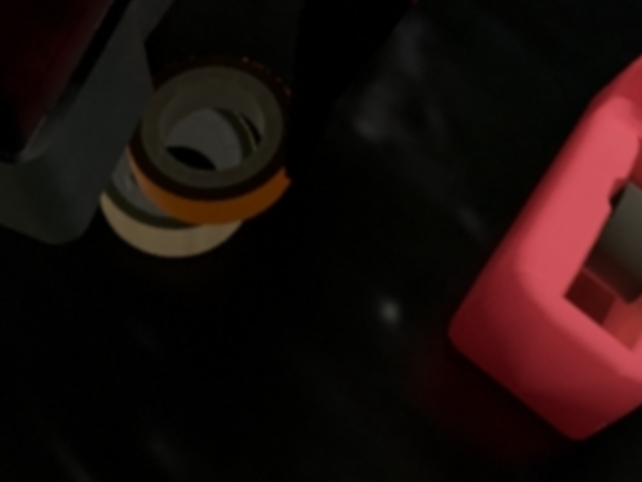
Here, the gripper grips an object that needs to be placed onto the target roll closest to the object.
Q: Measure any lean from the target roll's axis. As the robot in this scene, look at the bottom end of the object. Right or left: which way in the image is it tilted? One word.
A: right
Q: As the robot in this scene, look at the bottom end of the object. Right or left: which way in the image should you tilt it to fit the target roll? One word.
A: left
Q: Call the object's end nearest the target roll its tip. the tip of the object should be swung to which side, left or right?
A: left
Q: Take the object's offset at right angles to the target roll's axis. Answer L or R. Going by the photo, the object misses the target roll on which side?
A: R
